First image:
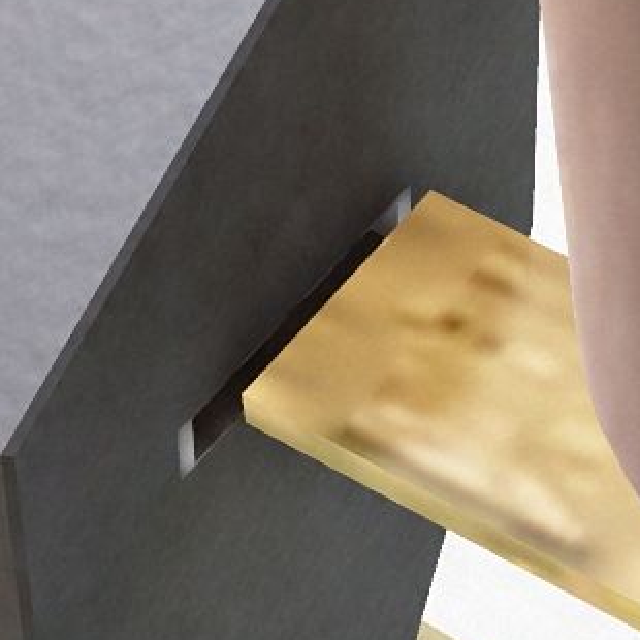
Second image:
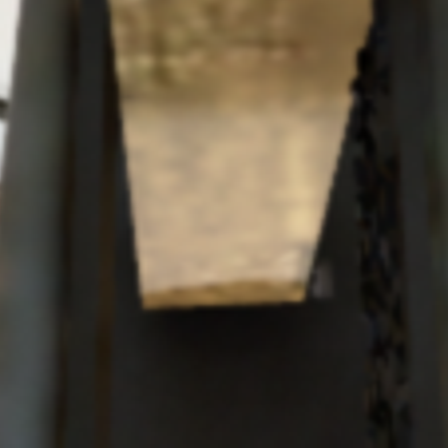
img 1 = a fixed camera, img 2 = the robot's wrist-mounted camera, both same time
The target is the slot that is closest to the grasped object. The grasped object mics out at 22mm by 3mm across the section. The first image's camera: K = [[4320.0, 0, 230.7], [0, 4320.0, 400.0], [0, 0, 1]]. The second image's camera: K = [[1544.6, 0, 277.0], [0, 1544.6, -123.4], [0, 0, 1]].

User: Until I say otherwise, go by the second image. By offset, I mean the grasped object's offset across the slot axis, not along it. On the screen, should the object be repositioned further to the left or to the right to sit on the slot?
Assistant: It should be repositioned further to the right.
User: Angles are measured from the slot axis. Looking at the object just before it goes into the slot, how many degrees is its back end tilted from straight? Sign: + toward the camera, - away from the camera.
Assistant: +3°
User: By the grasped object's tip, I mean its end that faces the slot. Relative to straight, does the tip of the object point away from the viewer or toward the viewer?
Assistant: away
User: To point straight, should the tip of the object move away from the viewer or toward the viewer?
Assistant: toward
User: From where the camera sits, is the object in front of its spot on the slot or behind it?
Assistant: in front
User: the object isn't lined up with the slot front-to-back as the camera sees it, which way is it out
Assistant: forward, toward the camera
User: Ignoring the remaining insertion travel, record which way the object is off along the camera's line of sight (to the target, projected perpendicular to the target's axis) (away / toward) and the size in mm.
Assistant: Toward, 2.6 mm
